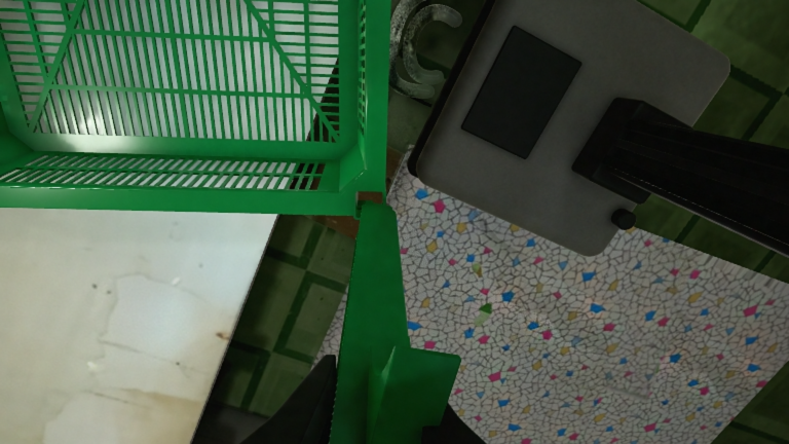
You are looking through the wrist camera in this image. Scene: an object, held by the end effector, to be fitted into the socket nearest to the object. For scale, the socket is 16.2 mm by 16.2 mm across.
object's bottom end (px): [376, 216]
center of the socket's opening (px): [369, 204]
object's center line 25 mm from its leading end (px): [376, 233]
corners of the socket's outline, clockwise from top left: [355, 191], [384, 191], [383, 218], [355, 217]
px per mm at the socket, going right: 1.7
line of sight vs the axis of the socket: 19°
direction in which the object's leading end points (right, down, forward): [-0.03, -0.36, 0.93]
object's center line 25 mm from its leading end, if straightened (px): [376, 233]
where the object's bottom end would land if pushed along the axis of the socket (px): [376, 213]
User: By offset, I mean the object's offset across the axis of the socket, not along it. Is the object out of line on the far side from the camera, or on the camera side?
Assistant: On the far side from the camera, 5.1 mm.
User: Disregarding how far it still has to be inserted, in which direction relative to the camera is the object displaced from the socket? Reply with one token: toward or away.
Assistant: away
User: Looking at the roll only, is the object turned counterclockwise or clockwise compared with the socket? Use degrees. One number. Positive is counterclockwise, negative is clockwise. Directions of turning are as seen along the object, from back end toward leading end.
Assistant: -10
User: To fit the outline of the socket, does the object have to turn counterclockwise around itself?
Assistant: yes
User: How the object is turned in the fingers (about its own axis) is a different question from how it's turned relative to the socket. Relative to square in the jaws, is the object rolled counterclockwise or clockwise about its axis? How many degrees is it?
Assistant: 10° clockwise
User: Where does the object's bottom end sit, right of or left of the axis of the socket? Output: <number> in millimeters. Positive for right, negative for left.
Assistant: 4.4
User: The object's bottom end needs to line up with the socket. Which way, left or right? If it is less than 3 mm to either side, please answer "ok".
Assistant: left
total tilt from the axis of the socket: 0°
